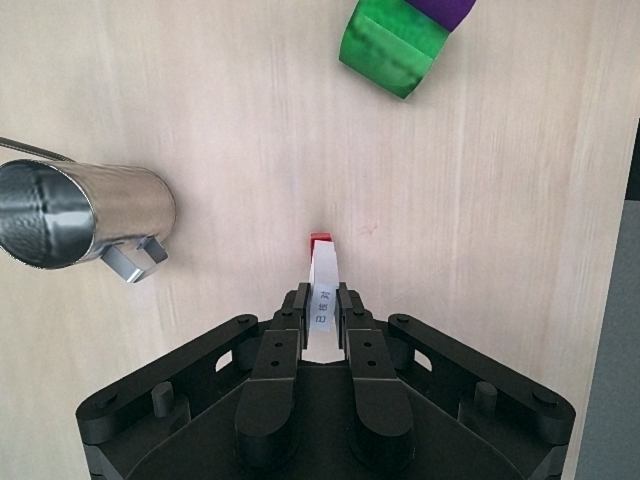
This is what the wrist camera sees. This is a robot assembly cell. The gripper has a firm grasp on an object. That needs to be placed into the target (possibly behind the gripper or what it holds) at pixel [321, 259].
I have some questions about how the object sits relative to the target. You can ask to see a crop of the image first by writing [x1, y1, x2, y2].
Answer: [270, 220, 370, 320]
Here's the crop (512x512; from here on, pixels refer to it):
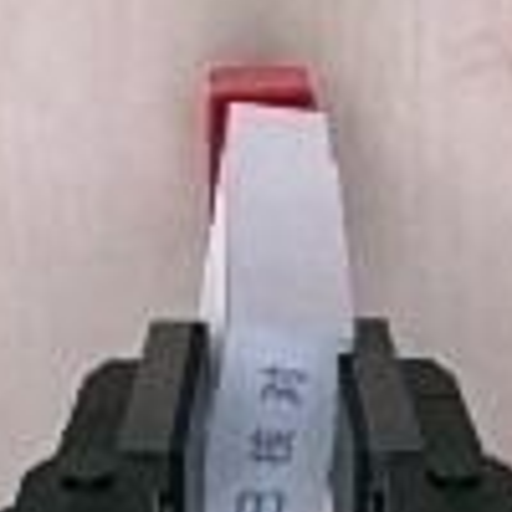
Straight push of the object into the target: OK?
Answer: Not yet. Tilt the object's tail end 11 degrees closer to the camera, pivoting on its leading end. Twist it 9 degrees counterclockwise, as seen from its tail end. Then slide it straight in.
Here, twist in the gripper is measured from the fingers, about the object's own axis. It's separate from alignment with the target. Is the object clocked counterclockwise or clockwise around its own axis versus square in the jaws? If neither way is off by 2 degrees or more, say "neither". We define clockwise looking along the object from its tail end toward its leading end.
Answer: Clockwise
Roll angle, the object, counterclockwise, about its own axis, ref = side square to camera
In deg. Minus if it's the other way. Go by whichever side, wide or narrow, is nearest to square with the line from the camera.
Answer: -10
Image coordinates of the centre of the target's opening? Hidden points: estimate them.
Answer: x=263, y=202
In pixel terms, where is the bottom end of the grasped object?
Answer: x=262, y=206
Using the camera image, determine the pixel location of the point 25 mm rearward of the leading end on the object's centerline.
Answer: x=264, y=287
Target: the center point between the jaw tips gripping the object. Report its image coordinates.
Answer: x=270, y=419
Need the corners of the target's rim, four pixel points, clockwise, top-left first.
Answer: x=212, y=96, x=310, y=94, x=313, y=303, x=218, y=306
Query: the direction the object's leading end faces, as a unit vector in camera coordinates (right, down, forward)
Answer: [-0.01, -0.38, 0.92]
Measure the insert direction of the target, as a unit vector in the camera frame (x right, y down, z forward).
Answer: [-0.01, -0.20, 0.98]
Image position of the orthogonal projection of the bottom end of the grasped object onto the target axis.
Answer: x=264, y=209
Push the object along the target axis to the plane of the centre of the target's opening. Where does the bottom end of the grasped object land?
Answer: x=261, y=199
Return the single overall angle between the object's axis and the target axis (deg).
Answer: 11
